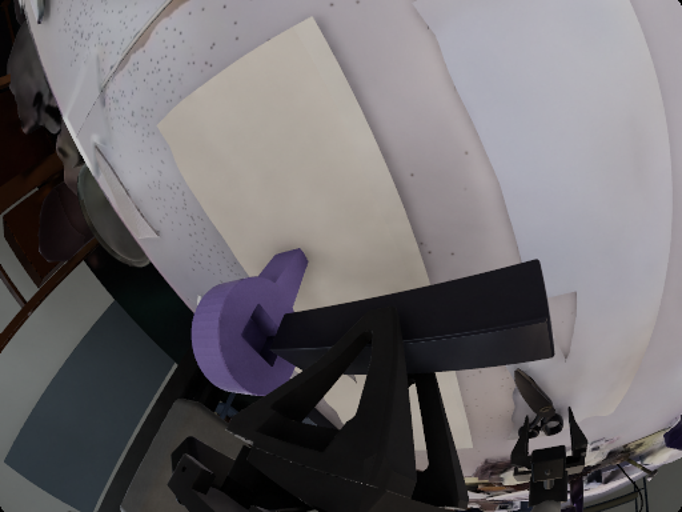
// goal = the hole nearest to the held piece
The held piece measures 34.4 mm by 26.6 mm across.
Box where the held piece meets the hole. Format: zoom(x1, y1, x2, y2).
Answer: zoom(220, 130, 530, 440)
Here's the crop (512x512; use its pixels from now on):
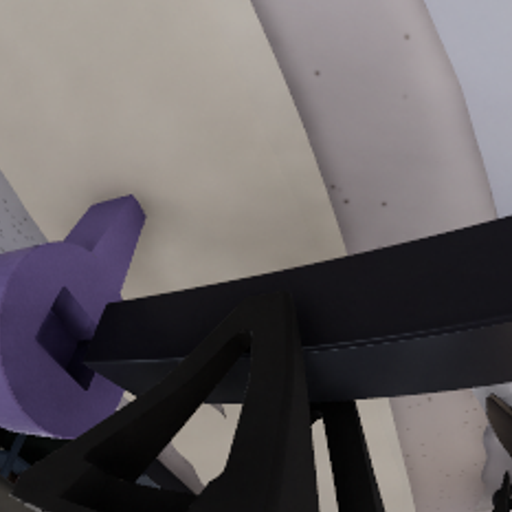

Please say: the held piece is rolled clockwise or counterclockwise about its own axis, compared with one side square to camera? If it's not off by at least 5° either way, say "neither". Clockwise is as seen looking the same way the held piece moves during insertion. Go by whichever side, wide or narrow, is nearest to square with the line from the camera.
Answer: Clockwise

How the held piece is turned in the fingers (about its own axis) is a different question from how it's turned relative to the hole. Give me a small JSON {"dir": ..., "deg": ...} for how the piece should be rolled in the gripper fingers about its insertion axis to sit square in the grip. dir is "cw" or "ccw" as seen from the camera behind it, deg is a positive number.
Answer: {"dir": "cw", "deg": 8}

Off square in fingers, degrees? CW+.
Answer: -8°

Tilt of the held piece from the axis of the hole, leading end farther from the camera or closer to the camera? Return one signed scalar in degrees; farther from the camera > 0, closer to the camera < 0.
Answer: 14

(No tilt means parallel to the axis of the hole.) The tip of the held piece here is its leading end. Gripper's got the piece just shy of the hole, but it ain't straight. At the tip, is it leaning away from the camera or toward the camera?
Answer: Away

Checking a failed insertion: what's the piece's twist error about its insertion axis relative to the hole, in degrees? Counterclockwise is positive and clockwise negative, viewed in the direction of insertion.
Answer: 8°

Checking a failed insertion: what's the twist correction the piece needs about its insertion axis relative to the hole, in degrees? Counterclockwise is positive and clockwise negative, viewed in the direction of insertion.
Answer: -8°

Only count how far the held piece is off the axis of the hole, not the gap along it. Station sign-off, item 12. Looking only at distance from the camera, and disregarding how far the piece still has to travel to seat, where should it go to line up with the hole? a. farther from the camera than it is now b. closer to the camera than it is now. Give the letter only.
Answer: b

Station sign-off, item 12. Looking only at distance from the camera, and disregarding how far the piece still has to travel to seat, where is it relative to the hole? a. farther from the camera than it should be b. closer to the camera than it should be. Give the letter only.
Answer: a
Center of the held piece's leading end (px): [124, 353]
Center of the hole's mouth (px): [74, 339]
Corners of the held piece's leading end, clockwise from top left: [105, 301], [163, 344], [143, 402], [79, 363]
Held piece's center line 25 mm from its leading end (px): [170, 351]
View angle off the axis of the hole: 48°
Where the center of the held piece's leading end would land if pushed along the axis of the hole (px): [84, 355]
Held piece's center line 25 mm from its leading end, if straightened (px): [180, 350]
